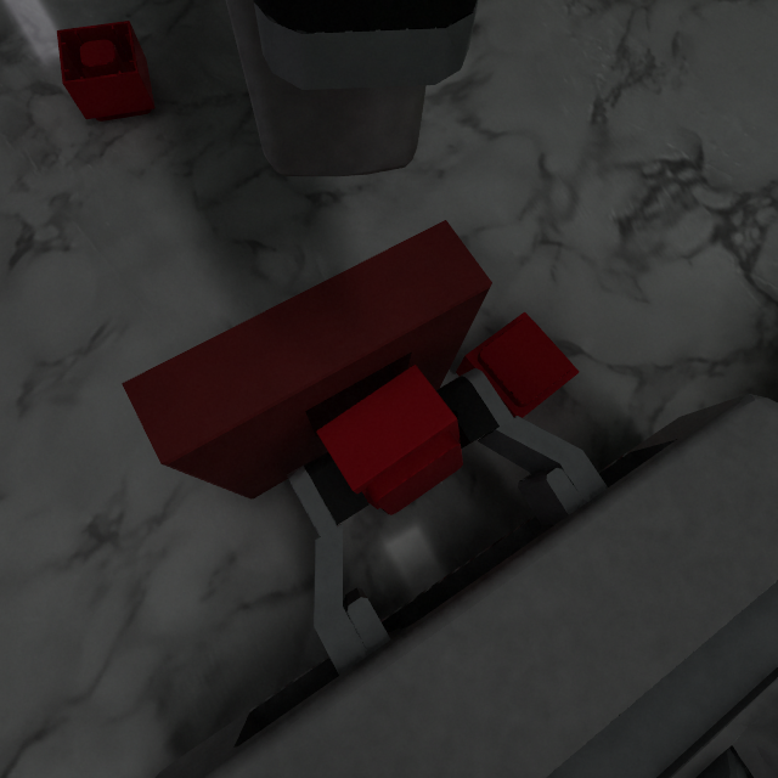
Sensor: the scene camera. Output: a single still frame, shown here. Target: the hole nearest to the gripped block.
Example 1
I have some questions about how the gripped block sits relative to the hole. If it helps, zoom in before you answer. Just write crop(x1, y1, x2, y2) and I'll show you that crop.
crop(210, 280, 450, 520)
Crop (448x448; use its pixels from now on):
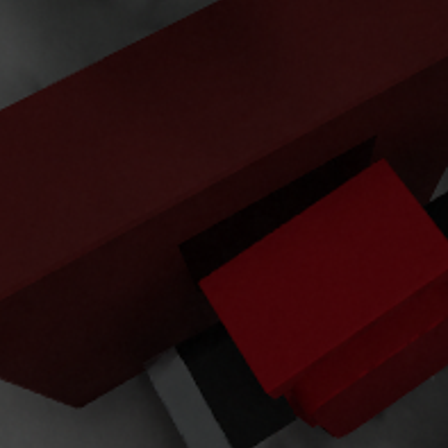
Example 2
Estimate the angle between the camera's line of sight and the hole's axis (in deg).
76
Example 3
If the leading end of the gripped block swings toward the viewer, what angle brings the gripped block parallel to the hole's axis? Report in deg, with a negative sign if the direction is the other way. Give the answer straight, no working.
11
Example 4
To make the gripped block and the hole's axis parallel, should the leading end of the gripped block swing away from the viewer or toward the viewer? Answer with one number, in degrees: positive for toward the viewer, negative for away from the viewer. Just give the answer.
11
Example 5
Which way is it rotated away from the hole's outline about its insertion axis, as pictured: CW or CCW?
CCW
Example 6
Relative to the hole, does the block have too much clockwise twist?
No.
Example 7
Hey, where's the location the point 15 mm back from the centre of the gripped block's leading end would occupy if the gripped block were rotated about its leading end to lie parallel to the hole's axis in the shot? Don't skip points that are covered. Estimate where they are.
(363, 335)
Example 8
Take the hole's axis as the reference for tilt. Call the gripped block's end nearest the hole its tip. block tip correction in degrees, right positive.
3
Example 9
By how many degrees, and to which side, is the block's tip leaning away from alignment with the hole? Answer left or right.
3 degrees, left
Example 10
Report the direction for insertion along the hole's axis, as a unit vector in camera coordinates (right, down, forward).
[-0.52, -0.82, 0.23]
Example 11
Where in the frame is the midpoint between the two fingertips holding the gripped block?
(320, 259)
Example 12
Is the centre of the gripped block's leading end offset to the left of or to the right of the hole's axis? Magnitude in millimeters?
1.5 mm right
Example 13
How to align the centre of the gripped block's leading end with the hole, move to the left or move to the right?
Left
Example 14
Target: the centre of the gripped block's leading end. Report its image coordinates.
(312, 253)
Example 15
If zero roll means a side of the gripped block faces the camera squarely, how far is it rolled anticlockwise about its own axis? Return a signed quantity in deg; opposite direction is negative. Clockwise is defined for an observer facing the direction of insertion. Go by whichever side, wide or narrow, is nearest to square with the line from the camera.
-1
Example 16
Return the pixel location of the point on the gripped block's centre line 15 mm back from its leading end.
(365, 329)
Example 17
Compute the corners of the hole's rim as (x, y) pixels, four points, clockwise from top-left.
(177, 245), (377, 133), (359, 201), (198, 293)
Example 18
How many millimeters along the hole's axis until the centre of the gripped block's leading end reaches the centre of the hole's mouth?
7.0 mm
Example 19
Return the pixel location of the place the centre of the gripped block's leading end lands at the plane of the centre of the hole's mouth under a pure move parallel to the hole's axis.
(289, 217)
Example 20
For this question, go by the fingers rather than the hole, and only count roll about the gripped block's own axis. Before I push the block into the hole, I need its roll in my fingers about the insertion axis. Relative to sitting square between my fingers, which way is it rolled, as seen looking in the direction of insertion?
Counterclockwise
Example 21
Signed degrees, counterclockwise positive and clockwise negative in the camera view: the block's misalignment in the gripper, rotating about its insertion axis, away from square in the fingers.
11°
